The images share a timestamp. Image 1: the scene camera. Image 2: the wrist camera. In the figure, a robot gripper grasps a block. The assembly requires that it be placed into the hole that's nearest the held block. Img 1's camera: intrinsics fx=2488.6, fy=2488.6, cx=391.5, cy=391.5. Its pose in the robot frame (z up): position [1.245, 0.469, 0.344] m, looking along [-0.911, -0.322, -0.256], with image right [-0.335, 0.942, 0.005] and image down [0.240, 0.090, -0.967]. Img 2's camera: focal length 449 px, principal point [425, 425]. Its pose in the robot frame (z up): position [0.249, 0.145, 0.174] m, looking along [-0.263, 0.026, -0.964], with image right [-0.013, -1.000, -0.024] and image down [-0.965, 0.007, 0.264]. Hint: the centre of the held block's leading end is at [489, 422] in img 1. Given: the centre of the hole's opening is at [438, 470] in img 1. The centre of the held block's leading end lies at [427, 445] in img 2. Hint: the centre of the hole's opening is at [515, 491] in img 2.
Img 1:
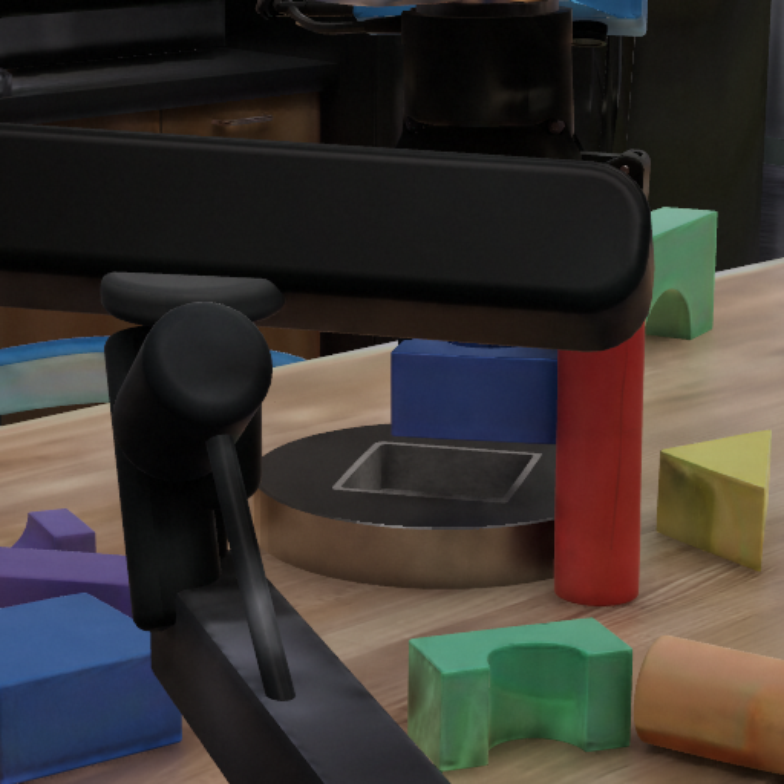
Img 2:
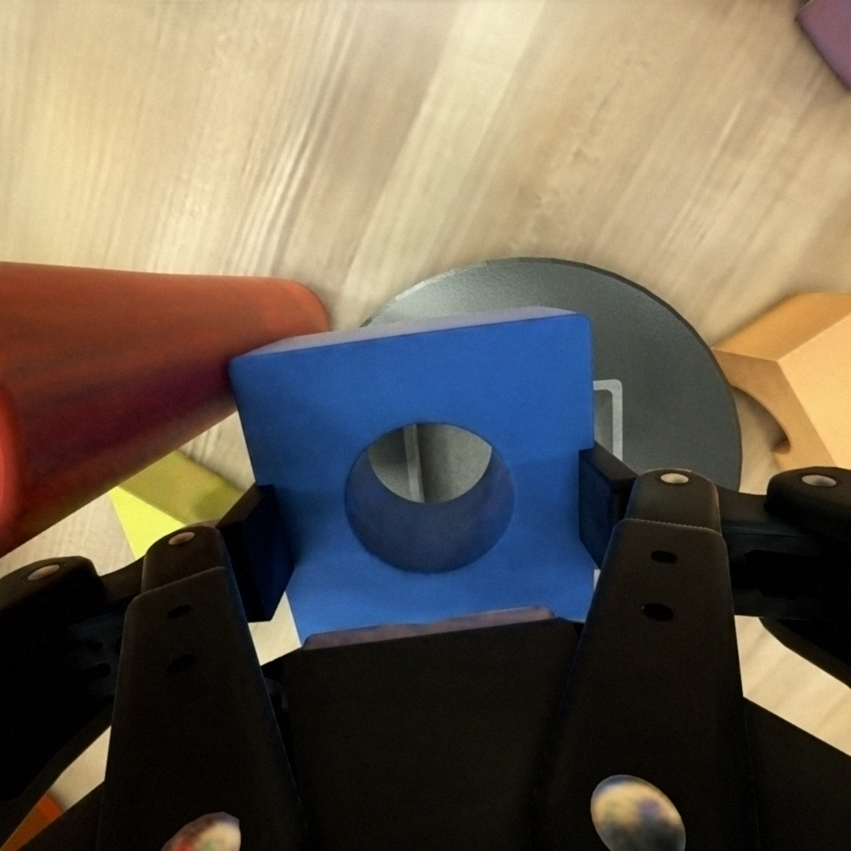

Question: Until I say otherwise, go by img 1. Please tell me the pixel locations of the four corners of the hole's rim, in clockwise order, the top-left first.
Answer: [380, 443], [534, 455], [501, 500], [338, 487]
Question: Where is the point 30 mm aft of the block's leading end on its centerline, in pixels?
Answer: [489, 357]
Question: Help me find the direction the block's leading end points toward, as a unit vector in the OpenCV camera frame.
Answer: [0.00, 0.98, 0.21]
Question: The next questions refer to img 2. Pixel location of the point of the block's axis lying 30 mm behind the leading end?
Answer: [428, 488]
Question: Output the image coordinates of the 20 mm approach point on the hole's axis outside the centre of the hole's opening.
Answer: [525, 514]
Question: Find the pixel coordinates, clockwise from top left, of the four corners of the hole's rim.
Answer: [409, 407], [613, 387], [612, 568], [429, 582]
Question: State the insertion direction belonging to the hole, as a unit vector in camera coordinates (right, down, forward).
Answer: [0.02, -0.26, 0.96]
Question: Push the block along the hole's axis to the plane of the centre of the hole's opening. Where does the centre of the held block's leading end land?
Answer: [429, 417]
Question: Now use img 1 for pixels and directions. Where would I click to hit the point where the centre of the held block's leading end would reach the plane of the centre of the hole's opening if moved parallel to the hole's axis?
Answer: [487, 496]
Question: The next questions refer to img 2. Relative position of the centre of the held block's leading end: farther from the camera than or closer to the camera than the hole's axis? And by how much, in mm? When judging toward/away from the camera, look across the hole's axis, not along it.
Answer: closer, 37.9 mm
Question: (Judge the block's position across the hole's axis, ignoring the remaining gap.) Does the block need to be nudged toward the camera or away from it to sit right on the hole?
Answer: Away from it
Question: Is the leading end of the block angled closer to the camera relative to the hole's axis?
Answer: yes
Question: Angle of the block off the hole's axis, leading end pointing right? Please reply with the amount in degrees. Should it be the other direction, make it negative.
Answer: -0.7
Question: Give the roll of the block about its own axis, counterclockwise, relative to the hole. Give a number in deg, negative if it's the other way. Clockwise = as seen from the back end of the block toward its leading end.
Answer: 1.4
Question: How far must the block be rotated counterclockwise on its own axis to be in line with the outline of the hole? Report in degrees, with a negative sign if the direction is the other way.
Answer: -1.4
